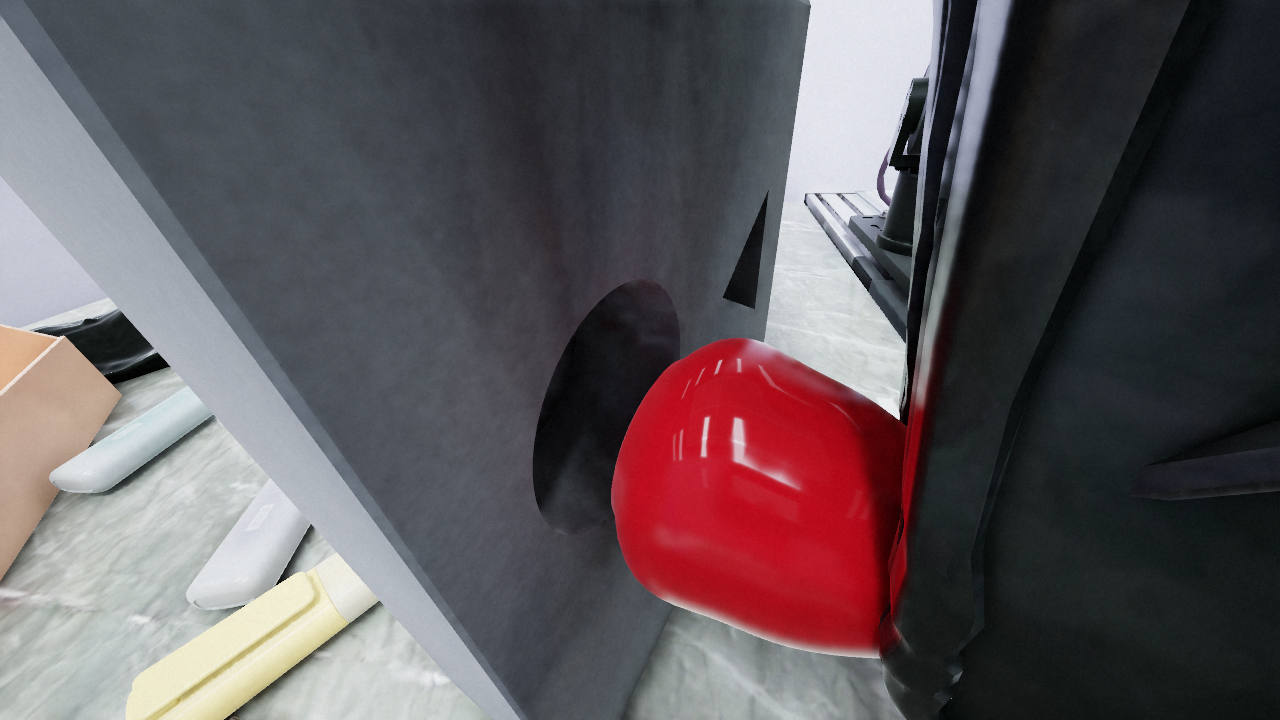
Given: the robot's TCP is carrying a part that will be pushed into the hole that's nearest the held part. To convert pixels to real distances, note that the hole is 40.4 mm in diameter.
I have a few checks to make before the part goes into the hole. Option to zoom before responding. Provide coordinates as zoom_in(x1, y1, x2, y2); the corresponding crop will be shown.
zoom_in(480, 80, 1070, 670)
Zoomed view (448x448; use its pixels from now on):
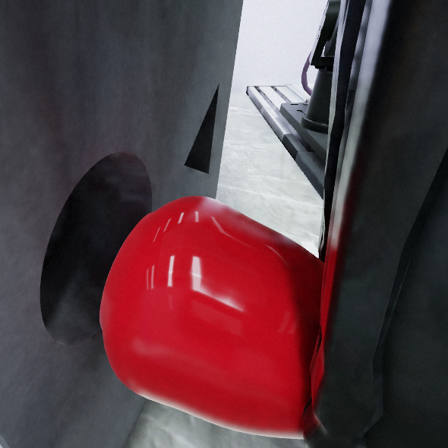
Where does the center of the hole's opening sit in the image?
(109, 248)
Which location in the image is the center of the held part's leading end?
(127, 267)
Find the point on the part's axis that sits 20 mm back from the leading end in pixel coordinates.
(223, 312)
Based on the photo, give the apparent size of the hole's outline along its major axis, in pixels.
204
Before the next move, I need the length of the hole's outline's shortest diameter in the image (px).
93
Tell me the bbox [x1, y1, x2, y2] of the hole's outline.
[39, 151, 152, 344]
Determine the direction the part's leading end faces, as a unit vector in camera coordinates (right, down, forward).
[-0.86, -0.33, 0.38]
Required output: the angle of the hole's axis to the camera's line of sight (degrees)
64
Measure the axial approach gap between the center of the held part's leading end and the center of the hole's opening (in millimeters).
4.5
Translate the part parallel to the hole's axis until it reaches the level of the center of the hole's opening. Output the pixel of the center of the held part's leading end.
(108, 261)
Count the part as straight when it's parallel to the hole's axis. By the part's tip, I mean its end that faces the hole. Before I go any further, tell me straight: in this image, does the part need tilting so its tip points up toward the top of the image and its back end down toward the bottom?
No
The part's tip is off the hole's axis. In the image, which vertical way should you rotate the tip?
Down
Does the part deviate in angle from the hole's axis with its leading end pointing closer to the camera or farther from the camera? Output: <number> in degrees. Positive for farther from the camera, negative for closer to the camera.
-4
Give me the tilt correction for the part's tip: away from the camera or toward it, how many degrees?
Away from the camera, 4°
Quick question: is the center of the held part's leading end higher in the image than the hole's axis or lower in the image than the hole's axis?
lower
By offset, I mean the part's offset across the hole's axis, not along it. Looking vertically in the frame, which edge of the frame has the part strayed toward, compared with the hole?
The bottom edge
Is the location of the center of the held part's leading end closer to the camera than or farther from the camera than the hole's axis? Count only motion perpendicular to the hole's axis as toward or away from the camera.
farther
